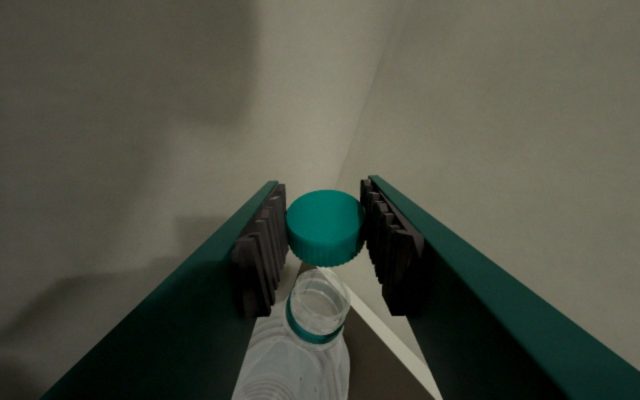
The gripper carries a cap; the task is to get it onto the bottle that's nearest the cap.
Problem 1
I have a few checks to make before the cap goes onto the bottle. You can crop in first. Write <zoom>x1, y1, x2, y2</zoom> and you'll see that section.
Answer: <zoom>210, 140, 400, 330</zoom>
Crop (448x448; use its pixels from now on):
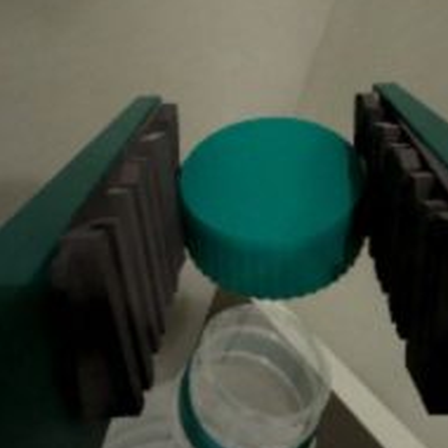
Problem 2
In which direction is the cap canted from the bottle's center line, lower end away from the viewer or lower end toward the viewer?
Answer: away
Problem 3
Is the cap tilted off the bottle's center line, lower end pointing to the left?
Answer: no
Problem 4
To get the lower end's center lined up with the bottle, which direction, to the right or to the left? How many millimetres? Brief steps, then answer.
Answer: Lower end at (274, 220), bottle at (267, 354)
Gap along the axis ≈ 30.4 mm
Pushed straight on, it lands at (228, 340)
Its miss has a component of 41.8 px to the left
Scale that way ≈ 4.99 px/mm
Offset = 41.8 / 4.99 = 8.4 mm
Final answer: right, 8.4 mm
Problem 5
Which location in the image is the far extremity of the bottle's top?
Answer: (283, 309)
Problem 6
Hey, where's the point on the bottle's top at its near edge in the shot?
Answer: (247, 415)
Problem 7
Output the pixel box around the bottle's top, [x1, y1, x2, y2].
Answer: [200, 302, 333, 424]
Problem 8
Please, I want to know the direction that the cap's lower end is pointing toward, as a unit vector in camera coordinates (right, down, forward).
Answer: [0.06, 0.79, 0.61]
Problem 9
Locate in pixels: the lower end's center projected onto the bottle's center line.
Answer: (319, 235)
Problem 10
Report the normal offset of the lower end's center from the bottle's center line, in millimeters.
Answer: 8.5 mm
